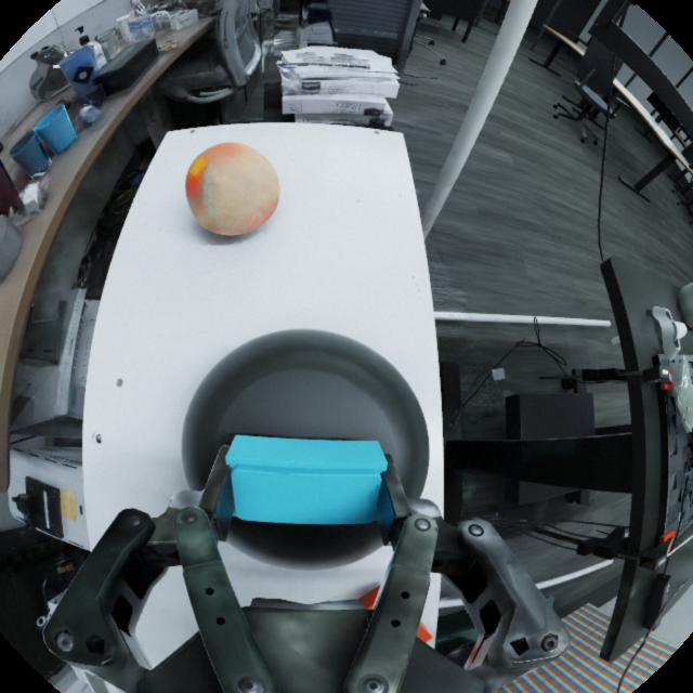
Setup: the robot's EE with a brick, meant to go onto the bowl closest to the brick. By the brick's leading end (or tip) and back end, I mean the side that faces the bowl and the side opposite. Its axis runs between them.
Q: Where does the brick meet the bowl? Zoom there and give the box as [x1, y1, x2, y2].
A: [130, 210, 530, 610]
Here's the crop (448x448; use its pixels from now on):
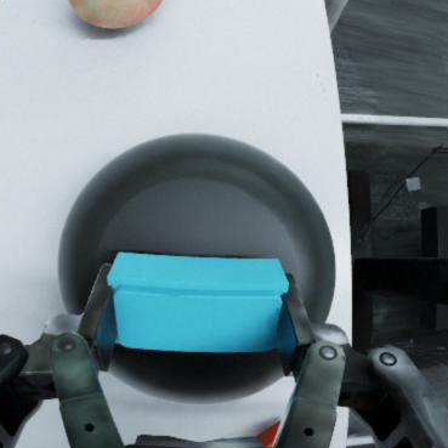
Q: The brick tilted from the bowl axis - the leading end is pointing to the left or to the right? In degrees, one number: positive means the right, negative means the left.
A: 0
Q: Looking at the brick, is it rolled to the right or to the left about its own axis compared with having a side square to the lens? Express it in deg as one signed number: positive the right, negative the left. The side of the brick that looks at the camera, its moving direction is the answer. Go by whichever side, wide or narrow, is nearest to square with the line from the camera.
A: 1
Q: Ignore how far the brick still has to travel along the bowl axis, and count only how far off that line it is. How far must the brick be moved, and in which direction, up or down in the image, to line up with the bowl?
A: 4.0 mm up
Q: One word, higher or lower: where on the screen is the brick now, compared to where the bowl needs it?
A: lower
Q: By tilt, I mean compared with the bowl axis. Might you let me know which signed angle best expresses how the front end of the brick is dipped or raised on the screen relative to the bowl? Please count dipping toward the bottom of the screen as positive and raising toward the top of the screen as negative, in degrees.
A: -26°
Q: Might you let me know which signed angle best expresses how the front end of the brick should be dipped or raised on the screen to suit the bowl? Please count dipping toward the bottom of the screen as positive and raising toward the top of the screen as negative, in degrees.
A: +26°
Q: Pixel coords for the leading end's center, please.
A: (197, 290)
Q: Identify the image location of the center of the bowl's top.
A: (196, 278)
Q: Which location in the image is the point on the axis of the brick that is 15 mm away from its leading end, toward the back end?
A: (197, 311)
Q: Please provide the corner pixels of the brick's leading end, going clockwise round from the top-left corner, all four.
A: (118, 251), (278, 258), (269, 320), (123, 315)
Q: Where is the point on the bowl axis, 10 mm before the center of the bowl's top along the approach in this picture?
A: (196, 281)
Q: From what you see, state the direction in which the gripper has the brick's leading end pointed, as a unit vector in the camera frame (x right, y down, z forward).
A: [-0.11, -0.19, 0.98]
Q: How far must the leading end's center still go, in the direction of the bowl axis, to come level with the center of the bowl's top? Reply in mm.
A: Hard to tell when looking along the axis: probably 0 to 16 mm. A look from the side would settle it.
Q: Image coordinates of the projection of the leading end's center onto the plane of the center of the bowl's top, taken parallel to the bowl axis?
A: (197, 287)
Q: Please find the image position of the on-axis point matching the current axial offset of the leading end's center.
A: (196, 281)
